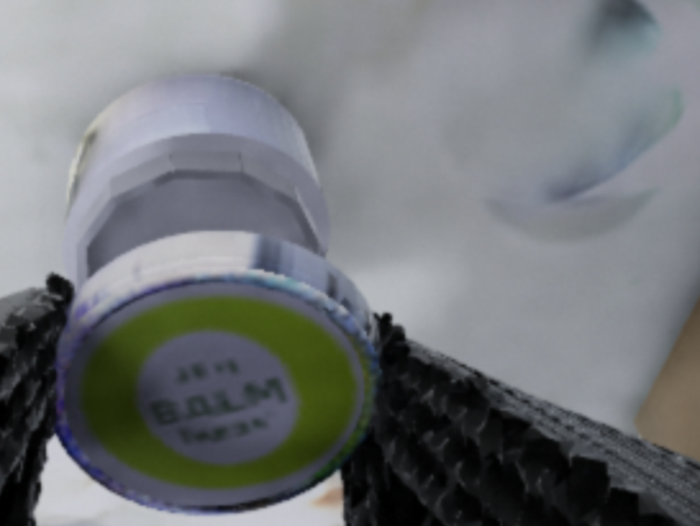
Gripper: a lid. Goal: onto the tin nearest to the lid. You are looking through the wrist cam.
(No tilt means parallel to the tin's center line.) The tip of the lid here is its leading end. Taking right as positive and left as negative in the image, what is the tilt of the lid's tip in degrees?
5°

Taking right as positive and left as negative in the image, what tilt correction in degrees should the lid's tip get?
-5°

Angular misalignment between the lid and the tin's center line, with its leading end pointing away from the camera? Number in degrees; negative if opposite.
7

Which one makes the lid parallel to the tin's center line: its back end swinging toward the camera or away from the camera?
Away
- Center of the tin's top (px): (199, 273)
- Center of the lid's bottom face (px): (214, 372)
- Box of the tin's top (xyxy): [76, 169, 321, 359]
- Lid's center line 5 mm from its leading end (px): (213, 398)
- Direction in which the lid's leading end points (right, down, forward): [0.05, -0.56, 0.83]
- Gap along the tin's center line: 19.5 mm
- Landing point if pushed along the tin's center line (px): (203, 272)
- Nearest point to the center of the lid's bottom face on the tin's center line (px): (209, 373)
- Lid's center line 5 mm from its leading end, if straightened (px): (217, 402)
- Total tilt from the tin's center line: 9°
